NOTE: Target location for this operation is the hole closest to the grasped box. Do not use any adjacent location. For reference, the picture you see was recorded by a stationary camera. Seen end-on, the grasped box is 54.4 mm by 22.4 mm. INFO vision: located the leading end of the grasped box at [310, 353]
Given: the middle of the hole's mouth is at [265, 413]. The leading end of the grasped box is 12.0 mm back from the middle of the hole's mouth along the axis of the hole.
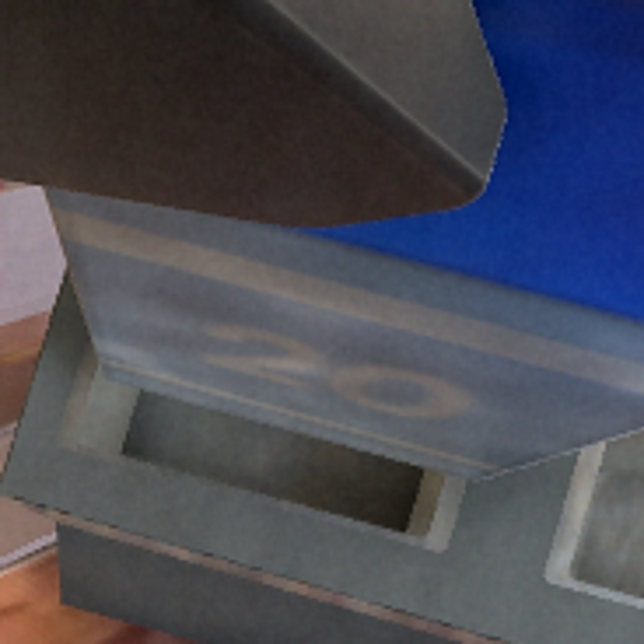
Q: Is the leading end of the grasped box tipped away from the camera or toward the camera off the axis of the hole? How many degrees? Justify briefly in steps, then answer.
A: Leading end at [310, 353]
50 mm back along its center line: [422, 177]
If it were straight, that would be at [328, 144]
The difference has a component of 37.1 px toward the camera
At about 12.19 px/mm, that's 37.1 / 12.19 = 3.0 mm
Its back end leans asin(3.0 / 50) = 3° that way, so its leading end points away from the camera
=> away, 3°
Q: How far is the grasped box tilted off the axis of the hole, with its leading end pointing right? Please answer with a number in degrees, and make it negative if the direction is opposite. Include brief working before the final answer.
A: Leading end at [310, 353]
50 mm back along its center line: [422, 177]
If it were straight, that would be at [328, 144]
The difference has a component of 94.4 px right
At about 13.29 px/mm, that's 94.4 / 13.29 = 7.1 mm
Its back end leans asin(7.1 / 50) = 8° that way, so its leading end points left
=> -8
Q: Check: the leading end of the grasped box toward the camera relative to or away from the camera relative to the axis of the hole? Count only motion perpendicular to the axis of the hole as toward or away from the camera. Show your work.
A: Leading end at [310, 353], hole at [265, 413]
Gap along the axis ≈ 12.0 mm
Pushed straight in, it lands at [307, 379]
Its miss has a component of 33.2 px away from the camera
Scale that way ≈ 6.35 px/mm
Offset = 33.2 / 6.35 = 5.2 mm
=> away
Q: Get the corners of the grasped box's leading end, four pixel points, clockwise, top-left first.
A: [145, 226], [524, 327], [479, 483], [101, 379]
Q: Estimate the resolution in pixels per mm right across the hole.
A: 6.5
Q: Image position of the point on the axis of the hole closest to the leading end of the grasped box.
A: [263, 391]
